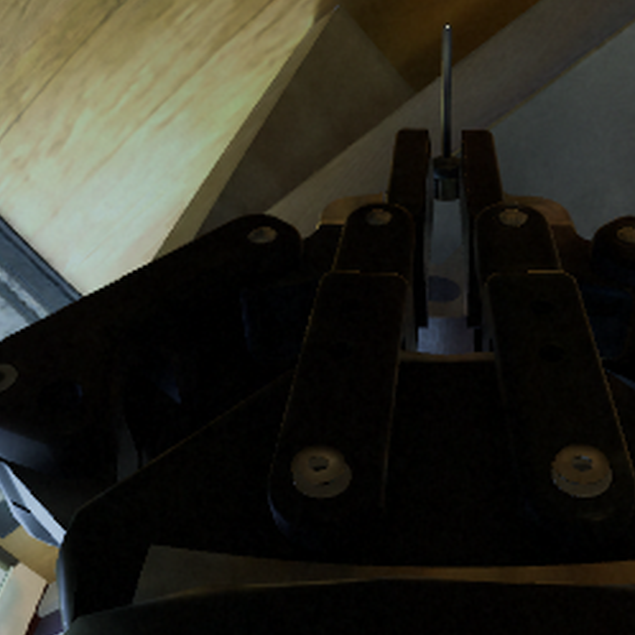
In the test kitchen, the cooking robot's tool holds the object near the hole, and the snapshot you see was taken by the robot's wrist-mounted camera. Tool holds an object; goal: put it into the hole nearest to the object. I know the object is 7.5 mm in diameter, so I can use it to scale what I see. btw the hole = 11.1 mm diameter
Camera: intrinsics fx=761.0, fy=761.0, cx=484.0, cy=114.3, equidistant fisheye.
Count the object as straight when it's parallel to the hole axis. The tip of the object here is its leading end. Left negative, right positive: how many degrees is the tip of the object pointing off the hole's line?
7°

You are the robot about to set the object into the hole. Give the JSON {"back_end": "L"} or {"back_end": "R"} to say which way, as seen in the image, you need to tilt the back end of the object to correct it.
{"back_end": "R"}

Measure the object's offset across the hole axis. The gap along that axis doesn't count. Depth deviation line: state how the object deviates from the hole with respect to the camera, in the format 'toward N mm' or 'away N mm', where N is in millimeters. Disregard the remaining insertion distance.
away 3.1 mm
